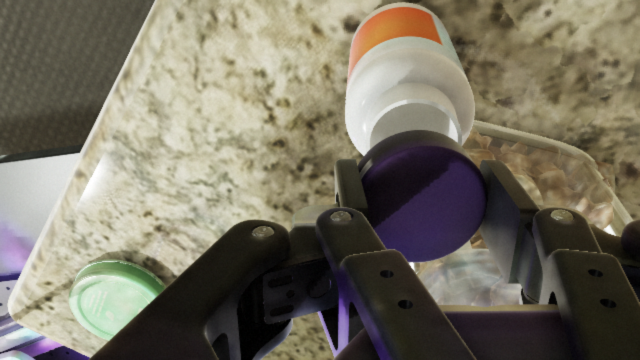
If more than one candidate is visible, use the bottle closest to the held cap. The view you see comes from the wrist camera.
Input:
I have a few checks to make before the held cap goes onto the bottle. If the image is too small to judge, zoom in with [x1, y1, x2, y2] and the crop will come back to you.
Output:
[290, 70, 520, 300]
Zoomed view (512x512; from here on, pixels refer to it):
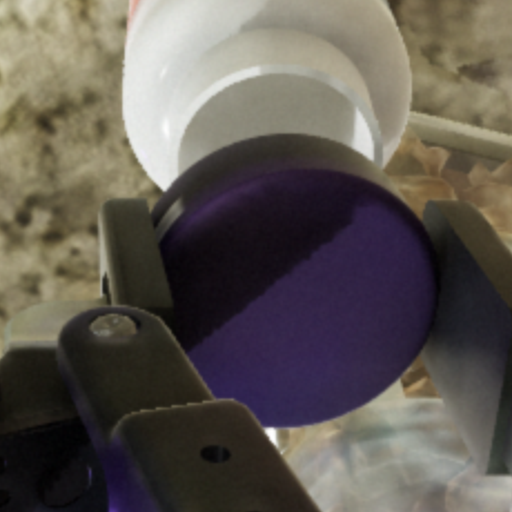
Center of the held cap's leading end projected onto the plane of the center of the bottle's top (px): [263, 180]
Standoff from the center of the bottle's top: 24 mm
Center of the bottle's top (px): [274, 163]
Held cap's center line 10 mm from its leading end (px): [287, 294]
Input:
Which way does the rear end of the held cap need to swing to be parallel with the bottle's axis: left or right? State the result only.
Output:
Left
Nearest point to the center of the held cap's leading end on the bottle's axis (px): [285, 242]
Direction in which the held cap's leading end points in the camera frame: [-0.05, -0.46, 0.89]
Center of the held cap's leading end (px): [272, 260]
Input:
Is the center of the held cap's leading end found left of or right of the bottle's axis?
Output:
Left
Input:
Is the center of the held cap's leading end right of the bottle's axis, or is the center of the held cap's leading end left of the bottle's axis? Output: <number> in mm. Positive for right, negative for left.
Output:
-2
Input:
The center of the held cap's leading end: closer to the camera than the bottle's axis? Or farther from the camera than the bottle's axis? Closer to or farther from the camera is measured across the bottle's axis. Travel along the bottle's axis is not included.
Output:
Farther
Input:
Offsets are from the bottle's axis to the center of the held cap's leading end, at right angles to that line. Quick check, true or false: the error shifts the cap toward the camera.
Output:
False
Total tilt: 9°
